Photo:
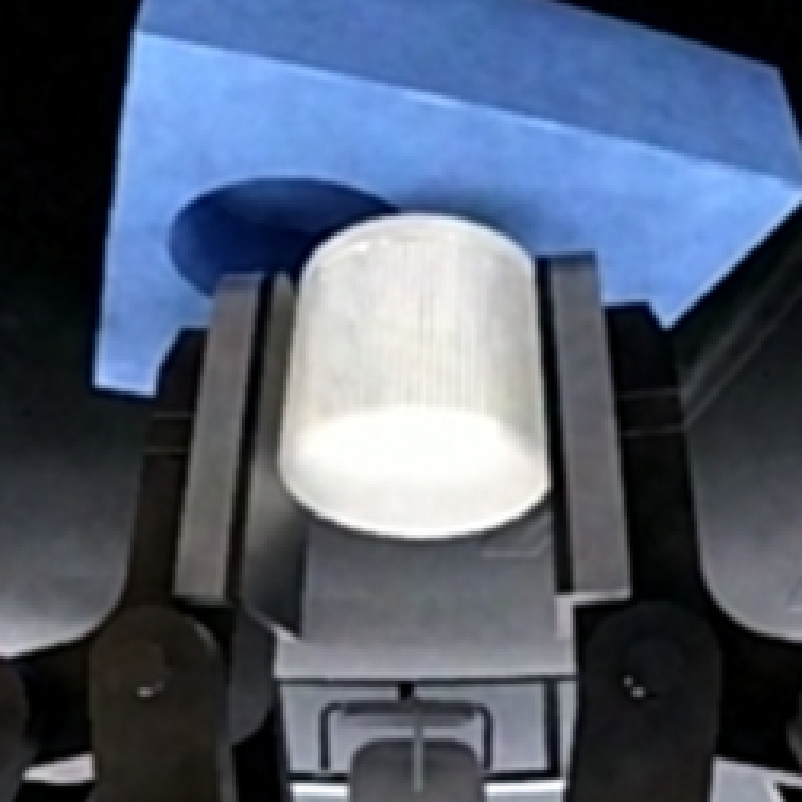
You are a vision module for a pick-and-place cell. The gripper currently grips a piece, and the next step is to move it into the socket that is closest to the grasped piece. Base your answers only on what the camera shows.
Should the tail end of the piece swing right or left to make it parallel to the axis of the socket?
right
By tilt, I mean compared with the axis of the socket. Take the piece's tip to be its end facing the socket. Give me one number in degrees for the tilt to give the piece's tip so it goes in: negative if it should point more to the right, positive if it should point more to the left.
+3°
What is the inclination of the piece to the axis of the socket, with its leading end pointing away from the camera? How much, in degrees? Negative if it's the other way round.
+7
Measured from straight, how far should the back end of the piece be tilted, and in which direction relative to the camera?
7°, away from the camera
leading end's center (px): (421, 296)
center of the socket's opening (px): (296, 257)
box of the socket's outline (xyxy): [167, 177, 426, 320]
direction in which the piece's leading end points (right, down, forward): [0.03, -0.73, 0.68]
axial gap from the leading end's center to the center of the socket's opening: 5.5 mm
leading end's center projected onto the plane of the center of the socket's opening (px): (421, 257)
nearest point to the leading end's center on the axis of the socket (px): (293, 295)
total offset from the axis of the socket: 15.3 mm
